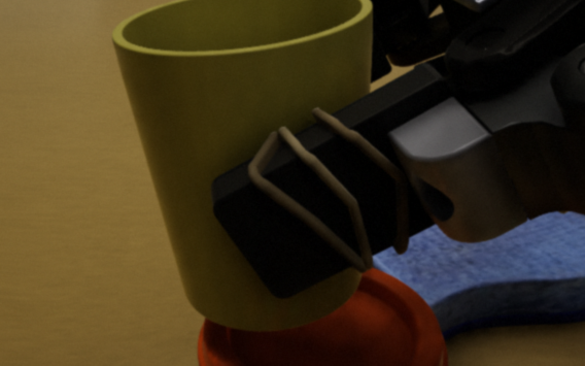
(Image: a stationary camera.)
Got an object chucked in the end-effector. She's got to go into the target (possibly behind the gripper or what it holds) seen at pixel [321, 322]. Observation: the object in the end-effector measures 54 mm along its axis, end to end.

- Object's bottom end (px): [272, 273]
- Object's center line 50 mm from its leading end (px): [243, 35]
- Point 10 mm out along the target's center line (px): [322, 282]
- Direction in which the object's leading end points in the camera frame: [0.11, 0.92, 0.37]
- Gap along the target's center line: 11.9 mm
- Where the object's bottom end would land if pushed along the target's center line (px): [272, 321]
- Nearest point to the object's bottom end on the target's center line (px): [322, 274]

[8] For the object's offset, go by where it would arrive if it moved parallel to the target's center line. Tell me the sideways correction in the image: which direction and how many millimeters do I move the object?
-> Right, 10.0 mm

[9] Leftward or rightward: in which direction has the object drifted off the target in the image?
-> Leftward

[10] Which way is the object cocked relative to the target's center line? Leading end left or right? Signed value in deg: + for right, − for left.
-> 5

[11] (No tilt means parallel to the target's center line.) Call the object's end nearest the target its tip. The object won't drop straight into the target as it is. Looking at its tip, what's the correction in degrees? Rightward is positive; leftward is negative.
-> -5°

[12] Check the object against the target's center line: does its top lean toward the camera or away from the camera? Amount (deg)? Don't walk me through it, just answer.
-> 0°
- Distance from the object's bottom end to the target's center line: 10.0 mm
